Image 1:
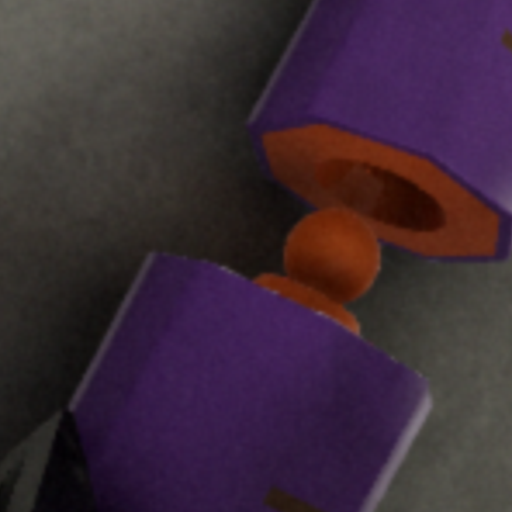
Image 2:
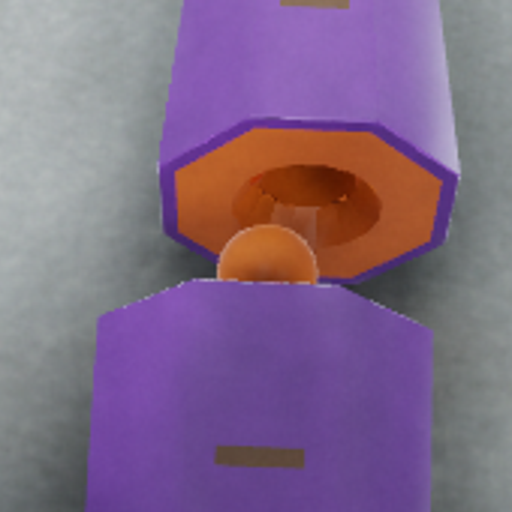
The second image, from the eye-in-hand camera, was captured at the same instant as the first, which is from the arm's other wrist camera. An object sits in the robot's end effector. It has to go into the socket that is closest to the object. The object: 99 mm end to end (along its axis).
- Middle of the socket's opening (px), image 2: (306, 207)
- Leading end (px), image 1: (353, 215)
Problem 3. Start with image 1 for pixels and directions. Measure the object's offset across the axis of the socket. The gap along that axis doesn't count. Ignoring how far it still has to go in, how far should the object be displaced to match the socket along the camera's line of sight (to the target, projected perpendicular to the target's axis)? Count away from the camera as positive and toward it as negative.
+5 mm
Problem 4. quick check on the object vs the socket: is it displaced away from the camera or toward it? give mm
toward the camera, 5 mm
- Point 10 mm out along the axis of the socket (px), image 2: (305, 280)
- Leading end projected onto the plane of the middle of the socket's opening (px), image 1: (371, 175)
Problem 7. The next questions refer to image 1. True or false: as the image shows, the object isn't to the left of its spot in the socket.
False
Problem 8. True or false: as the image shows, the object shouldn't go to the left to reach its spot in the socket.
True
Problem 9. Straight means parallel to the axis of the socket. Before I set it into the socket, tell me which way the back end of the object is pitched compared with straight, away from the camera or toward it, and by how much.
Away from the camera by 4°
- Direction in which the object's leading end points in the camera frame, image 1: [0.47, -0.81, 0.36]
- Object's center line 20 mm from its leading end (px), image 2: (262, 393)
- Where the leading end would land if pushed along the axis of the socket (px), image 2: (270, 191)
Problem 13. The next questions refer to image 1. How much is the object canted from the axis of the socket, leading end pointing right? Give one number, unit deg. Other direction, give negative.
3
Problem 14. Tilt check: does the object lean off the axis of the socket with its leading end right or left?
Right
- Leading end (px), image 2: (269, 230)
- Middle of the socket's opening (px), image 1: (380, 195)
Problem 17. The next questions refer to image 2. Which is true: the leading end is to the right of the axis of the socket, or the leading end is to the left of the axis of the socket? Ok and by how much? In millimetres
4 mm left
